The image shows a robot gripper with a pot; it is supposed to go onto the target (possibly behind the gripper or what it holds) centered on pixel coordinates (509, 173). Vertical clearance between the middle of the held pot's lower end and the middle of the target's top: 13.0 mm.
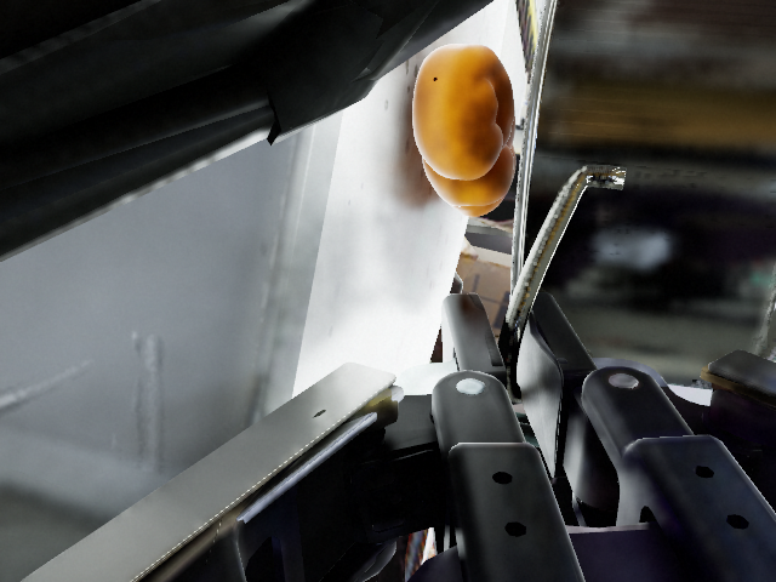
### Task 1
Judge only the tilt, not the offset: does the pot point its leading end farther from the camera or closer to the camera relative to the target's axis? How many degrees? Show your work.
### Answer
If it were straight, the pot would be seen about 84° from end-on
It's seen about 84° from end-on
Its tail end leans 84 - 84 = 0°
=> 0°
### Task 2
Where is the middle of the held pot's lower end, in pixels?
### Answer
(557, 148)
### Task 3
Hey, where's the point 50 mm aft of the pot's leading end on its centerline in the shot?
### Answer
(750, 166)
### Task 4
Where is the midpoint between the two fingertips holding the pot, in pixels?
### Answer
(496, 328)
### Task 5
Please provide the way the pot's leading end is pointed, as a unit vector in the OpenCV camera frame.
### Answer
[-0.95, -0.14, 0.29]
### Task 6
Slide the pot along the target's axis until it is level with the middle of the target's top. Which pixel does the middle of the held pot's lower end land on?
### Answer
(511, 143)
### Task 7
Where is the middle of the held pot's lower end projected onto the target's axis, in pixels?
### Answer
(554, 178)
